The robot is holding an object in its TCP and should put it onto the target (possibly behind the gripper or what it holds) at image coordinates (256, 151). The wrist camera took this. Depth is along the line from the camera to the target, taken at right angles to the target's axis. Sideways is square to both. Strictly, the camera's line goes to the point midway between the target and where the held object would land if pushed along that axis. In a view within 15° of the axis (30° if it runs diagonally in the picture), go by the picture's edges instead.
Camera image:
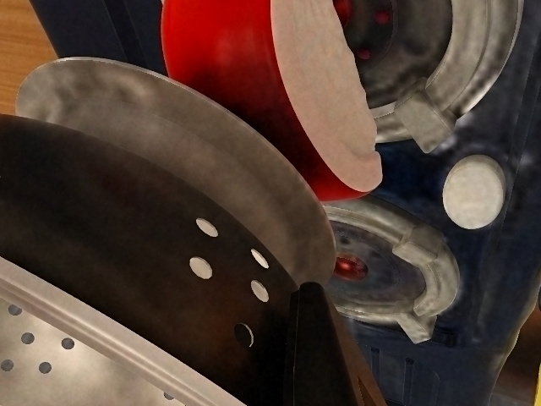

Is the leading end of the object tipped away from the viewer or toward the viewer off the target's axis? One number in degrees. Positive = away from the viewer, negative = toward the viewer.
-1.0
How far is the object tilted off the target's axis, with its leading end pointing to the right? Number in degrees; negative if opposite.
+1.0
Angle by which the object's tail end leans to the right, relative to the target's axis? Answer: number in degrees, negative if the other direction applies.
-1.0
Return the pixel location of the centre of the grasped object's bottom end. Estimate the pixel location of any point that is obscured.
(173, 199)
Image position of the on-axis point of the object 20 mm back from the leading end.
(111, 295)
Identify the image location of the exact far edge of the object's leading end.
(144, 258)
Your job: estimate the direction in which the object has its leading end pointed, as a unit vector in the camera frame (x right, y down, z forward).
[0.39, -0.75, 0.53]
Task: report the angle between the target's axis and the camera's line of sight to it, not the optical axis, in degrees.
53.0°
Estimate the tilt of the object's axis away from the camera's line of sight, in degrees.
62.1°
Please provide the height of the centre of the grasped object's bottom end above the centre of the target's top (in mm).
16.7 mm
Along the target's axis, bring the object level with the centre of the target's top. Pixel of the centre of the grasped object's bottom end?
(214, 133)
